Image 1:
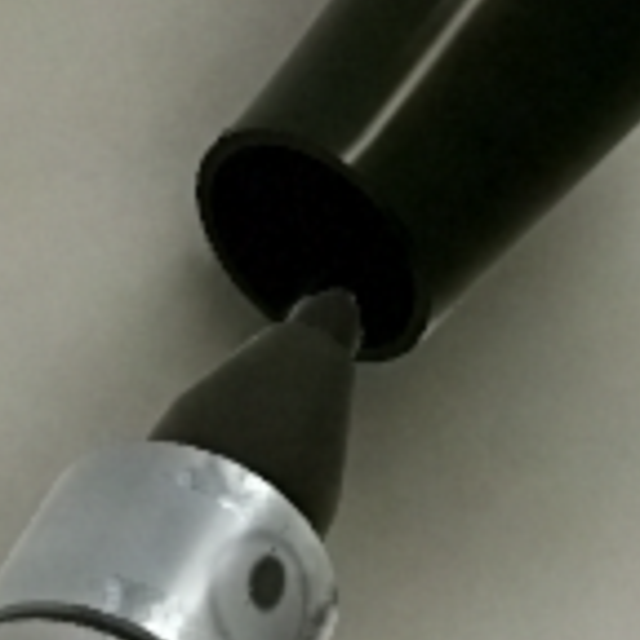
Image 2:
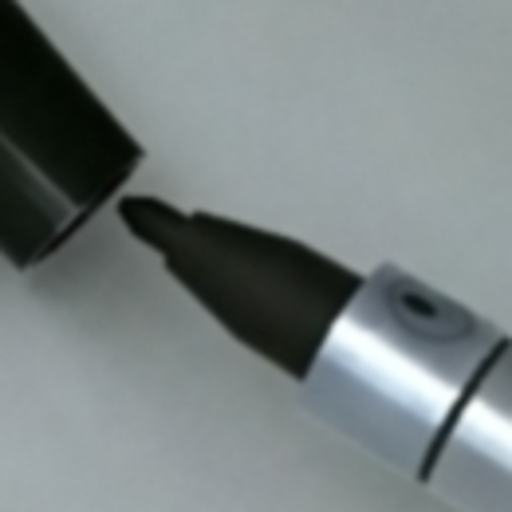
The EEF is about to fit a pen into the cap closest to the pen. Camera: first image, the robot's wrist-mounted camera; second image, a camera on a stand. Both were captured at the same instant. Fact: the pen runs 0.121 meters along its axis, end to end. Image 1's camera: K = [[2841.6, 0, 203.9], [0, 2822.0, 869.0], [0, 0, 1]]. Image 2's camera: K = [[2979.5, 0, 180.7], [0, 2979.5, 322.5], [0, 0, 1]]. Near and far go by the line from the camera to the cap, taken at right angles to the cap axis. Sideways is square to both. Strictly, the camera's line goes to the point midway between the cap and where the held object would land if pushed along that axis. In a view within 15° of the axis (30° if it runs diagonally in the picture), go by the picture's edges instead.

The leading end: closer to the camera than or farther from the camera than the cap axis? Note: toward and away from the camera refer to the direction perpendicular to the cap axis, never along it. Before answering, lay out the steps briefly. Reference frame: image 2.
Image 2: leading end at [118, 200], cap at [84, 213]
Image 1: leading end at [343, 297], cap at [311, 248]
Let g be the gap along the axis, d the offset away from image 2's camera, and s the offset to the right in image 2
s ≈ 3.0 mm
In image 2 it looks 1.3 mm out along the axis: 1.0 g + 0.07 d = 1.3
In image 1 it looks 3.0 mm across the axis (right is positive): 0.46 d + 0.89 s = 3.0
Solving: g = 1.2 mm, d = 0.7 mm
So: Farther
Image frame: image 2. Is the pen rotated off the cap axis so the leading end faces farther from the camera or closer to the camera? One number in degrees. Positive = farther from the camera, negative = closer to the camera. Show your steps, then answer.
If it were straight, the pen would be seen about 86° from end-on
It's seen about 76° from end-on
Its tail end leans 86 - 76 = 10° closer to the camera, so its leading end points farther from the camera
So: +10
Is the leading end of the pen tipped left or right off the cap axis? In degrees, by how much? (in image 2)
Left, 14 degrees
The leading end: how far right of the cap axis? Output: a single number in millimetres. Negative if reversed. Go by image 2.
+3.0
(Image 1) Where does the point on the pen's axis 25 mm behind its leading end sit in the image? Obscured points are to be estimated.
[179, 583]
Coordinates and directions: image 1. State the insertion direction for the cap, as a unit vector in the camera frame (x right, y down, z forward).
[0.58, -0.70, 0.42]
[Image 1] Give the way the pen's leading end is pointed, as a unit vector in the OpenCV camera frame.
[0.35, -0.69, 0.63]
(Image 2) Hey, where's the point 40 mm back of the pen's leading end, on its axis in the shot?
[501, 431]
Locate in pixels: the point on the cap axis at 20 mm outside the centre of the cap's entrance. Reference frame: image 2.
[240, 374]
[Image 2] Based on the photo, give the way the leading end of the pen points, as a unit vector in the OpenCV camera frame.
[-0.84, -0.51, 0.20]
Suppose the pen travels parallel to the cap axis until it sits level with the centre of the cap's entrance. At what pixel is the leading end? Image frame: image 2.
[108, 191]
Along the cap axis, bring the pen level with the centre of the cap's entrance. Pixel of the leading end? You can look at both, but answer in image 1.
[356, 283]
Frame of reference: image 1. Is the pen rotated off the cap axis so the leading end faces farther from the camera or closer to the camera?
Farther
